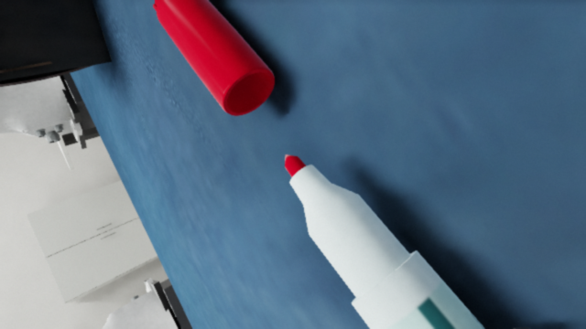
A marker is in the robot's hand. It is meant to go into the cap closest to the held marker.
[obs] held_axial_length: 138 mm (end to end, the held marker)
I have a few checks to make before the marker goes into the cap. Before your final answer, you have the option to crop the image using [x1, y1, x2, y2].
[130, 0, 400, 270]
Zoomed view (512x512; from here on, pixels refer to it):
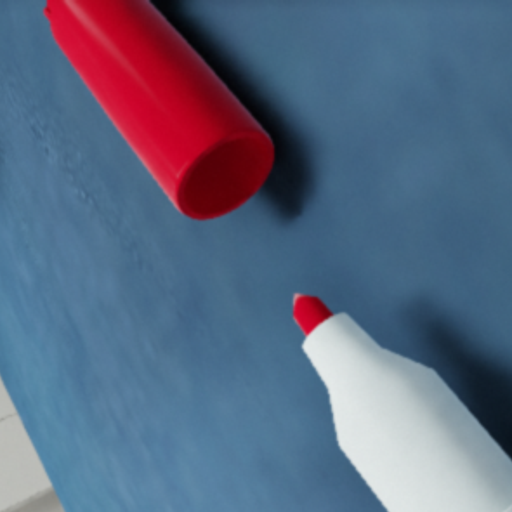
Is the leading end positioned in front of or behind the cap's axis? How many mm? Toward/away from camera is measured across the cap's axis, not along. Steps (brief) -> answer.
Leading end at [294, 293], cap at [227, 177]
Gap along the axis ≈ 22.5 mm
Pushed straight in, it lands at [201, 175]
Its miss has a component of 17.9 px toward the viewer
Scale that way ≈ 4.17 px/mm
Offset = 17.9 / 4.17 = 4.3 mm
Answer: 4.3 mm in front
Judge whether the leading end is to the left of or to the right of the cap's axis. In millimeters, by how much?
2.6 mm left
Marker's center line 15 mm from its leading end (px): [368, 385]
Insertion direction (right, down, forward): [-0.58, -0.74, 0.35]
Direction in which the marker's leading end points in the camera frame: [-0.59, -0.73, 0.35]
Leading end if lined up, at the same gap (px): [318, 290]
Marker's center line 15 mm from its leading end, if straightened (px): [367, 386]
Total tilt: 1°
